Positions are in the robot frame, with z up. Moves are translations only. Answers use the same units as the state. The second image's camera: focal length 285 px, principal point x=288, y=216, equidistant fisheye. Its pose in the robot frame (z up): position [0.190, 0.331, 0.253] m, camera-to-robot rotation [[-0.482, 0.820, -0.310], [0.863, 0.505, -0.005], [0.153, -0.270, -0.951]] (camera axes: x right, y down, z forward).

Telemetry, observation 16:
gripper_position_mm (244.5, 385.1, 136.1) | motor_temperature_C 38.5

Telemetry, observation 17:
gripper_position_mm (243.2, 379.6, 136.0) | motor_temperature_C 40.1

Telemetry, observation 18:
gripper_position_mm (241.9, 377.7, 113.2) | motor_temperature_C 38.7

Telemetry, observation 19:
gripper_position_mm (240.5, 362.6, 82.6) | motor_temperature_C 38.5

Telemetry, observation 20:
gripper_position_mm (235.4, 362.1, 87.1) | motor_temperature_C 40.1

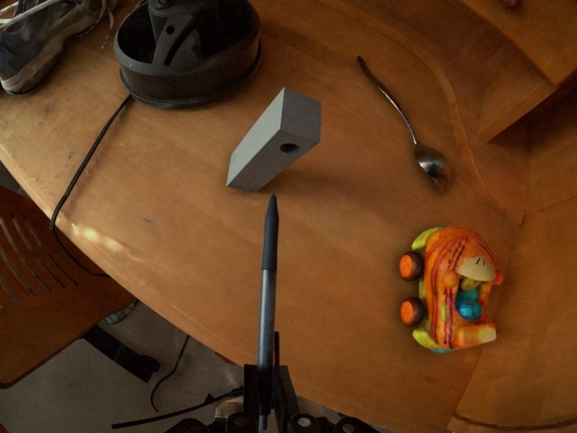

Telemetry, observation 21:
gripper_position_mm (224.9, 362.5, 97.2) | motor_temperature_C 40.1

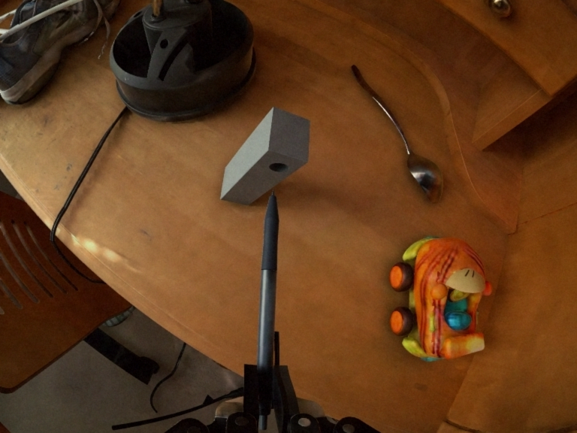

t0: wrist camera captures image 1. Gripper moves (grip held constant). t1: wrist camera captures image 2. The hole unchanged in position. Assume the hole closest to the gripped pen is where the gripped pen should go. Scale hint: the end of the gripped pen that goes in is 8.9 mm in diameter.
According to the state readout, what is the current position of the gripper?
(224.9, 362.5, 97.2)
